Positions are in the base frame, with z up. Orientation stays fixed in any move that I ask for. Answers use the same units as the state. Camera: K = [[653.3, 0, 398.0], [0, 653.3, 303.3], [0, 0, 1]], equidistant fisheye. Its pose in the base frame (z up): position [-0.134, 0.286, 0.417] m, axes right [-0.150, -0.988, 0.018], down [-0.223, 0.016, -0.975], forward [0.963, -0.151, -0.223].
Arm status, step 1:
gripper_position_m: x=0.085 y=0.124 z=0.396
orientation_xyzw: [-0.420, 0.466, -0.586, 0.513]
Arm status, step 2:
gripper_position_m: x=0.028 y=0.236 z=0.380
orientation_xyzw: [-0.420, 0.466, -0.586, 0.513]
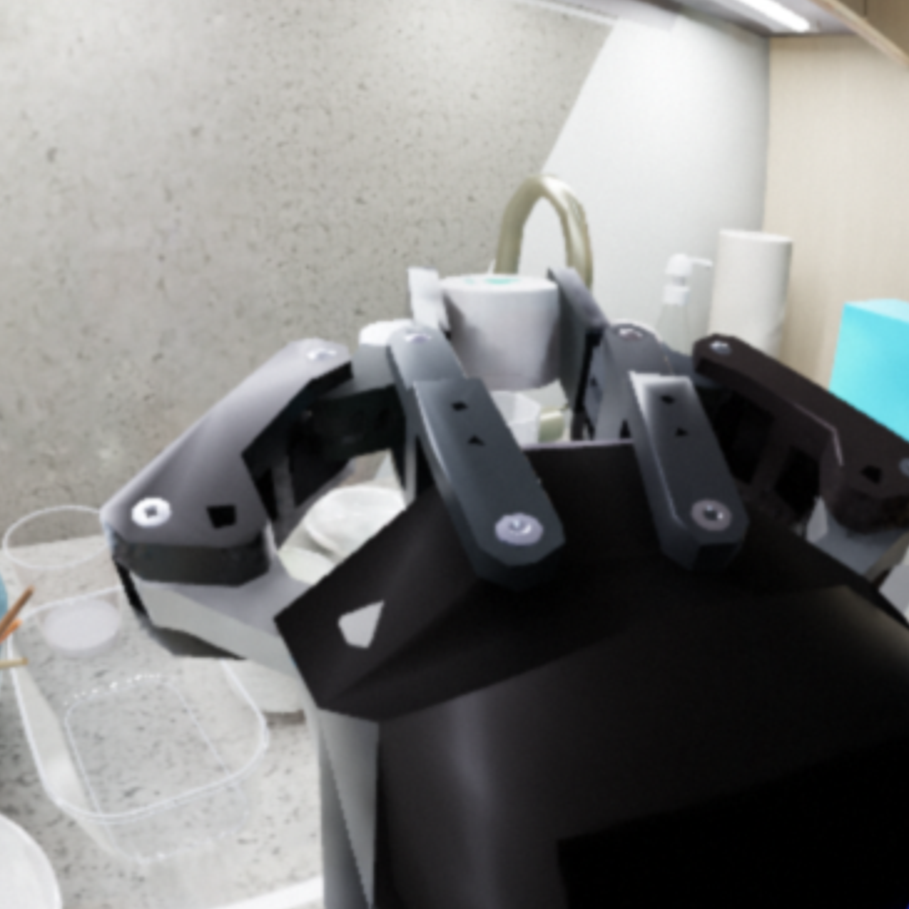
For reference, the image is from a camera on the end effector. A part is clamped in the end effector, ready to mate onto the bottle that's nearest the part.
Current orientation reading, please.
[-0.420, 0.466, -0.586, 0.513]

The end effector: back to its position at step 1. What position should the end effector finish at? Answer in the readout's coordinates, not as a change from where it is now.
x=0.085 y=0.124 z=0.396
